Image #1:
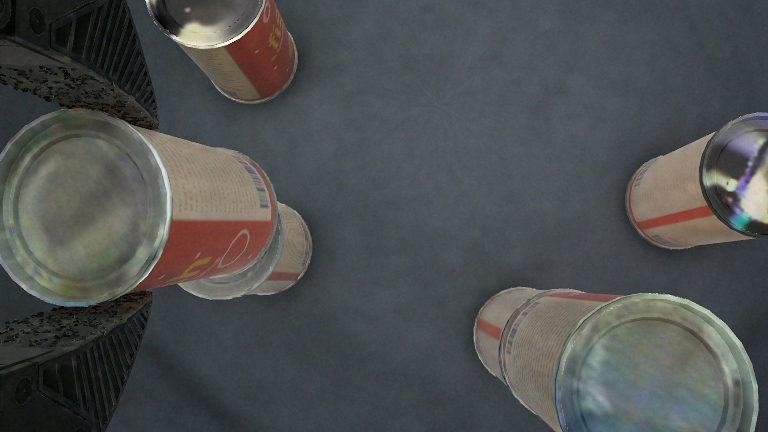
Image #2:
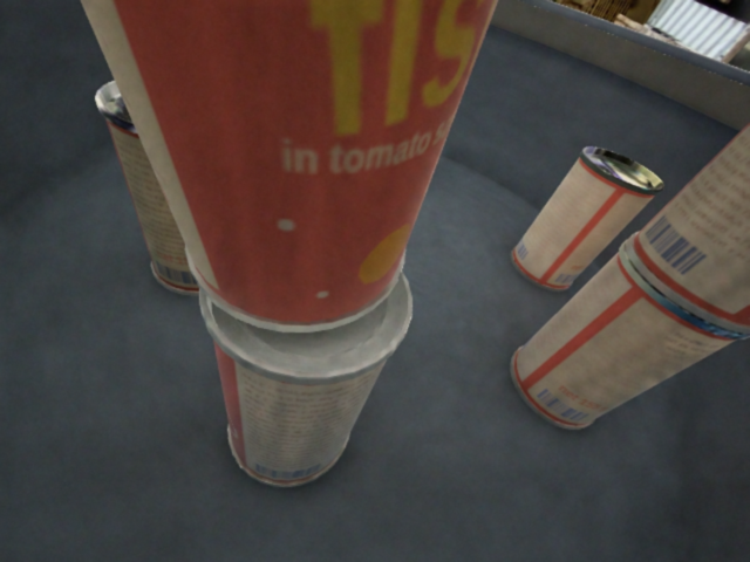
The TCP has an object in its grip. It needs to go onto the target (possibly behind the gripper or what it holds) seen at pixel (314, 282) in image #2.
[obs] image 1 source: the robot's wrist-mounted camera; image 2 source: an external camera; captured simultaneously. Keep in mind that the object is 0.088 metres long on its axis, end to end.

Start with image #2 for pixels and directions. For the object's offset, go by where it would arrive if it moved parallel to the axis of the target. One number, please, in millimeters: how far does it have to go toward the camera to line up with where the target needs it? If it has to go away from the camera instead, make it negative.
+7.6 mm
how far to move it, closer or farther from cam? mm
closer, 7.6 mm
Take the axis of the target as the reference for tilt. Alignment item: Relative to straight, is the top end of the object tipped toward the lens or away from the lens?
The top end is tipped 8° toward the lens.
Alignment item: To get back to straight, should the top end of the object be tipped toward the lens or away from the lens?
The top end should be tipped 8° away from the lens.
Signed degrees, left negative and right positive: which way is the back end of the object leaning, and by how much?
-4°
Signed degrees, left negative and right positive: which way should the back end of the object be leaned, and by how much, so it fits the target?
+4°
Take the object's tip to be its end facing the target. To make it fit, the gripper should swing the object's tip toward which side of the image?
Left
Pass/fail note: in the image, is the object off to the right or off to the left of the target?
Off to the left
